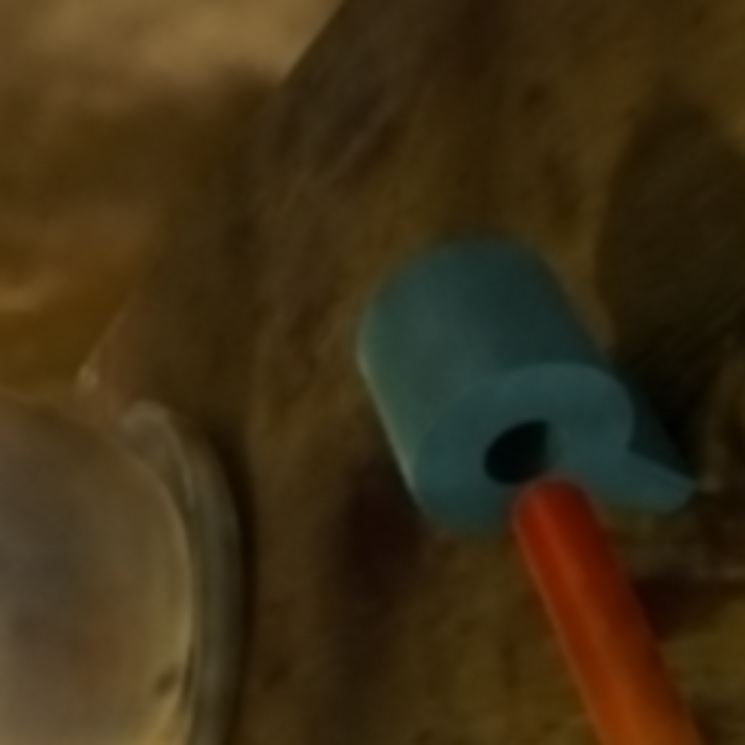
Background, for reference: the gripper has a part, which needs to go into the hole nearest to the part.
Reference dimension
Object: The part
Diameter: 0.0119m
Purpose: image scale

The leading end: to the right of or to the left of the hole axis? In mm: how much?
0 mm
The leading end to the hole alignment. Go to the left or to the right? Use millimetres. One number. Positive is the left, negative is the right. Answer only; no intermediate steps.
0
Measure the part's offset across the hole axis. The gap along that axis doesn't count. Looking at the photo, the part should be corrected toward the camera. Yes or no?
No
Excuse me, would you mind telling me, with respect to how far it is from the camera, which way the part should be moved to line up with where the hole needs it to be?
Farther from the camera
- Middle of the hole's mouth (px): [525, 452]
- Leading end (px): [545, 498]
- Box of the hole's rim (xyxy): [483, 420, 566, 484]
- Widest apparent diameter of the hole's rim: 89 px
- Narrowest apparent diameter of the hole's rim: 57 px
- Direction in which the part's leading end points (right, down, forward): [-0.29, -0.76, 0.59]
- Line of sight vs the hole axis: 50°
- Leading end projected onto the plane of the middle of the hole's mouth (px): [517, 442]
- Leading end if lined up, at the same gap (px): [553, 509]
